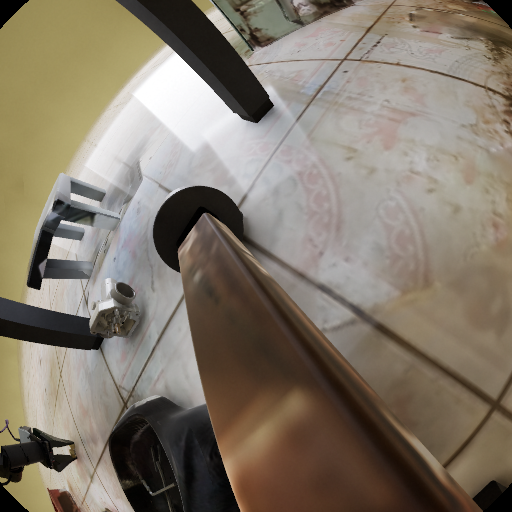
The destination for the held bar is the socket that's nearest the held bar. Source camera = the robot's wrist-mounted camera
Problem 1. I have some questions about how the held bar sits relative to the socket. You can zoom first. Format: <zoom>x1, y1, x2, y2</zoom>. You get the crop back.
<zoom>120, 180, 310, 370</zoom>
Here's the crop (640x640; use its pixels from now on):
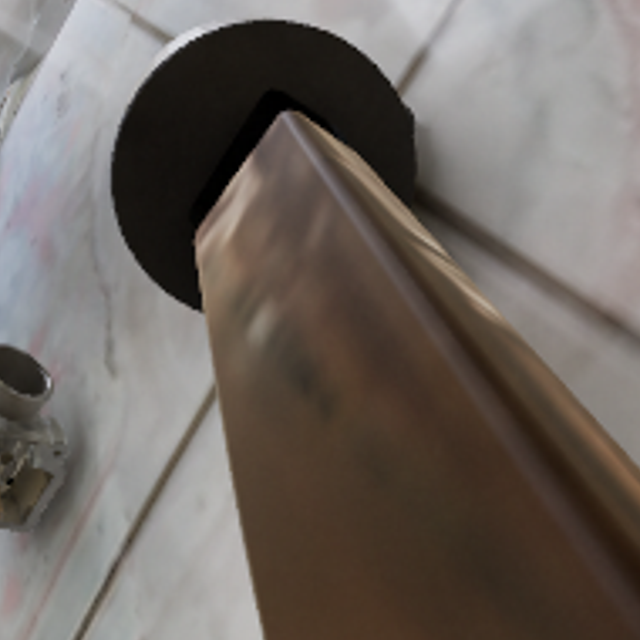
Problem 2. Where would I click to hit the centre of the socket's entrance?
(267, 178)
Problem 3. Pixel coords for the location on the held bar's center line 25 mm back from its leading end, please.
(296, 243)
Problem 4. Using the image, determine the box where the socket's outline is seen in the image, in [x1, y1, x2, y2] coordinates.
[182, 83, 352, 269]
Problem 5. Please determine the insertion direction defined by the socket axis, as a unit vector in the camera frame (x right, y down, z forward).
[-0.36, -0.31, 0.88]
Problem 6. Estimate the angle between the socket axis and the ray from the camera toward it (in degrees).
15 degrees
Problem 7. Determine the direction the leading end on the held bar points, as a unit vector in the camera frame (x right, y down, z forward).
[-0.34, -0.37, 0.87]
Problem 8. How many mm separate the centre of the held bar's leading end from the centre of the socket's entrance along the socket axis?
Unclear when looking along the axis: roughly 0 to 18 mm. A look from the side would help.
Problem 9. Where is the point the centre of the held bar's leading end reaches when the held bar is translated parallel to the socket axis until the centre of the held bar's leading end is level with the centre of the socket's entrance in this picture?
(269, 187)
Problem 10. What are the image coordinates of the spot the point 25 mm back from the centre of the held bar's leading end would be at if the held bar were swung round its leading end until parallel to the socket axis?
(298, 235)
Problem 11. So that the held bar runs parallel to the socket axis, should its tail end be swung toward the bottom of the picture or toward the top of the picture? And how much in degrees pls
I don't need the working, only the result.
Up, 4 degrees
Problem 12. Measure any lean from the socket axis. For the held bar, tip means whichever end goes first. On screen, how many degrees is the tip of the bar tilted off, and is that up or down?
4°, up
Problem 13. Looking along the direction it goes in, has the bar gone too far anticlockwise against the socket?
No
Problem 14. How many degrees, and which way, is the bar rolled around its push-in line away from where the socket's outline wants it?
2° clockwise.
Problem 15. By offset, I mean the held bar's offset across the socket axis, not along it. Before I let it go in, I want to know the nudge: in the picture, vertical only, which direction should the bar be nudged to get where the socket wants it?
Up
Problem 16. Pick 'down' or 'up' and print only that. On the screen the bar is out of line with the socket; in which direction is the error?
down
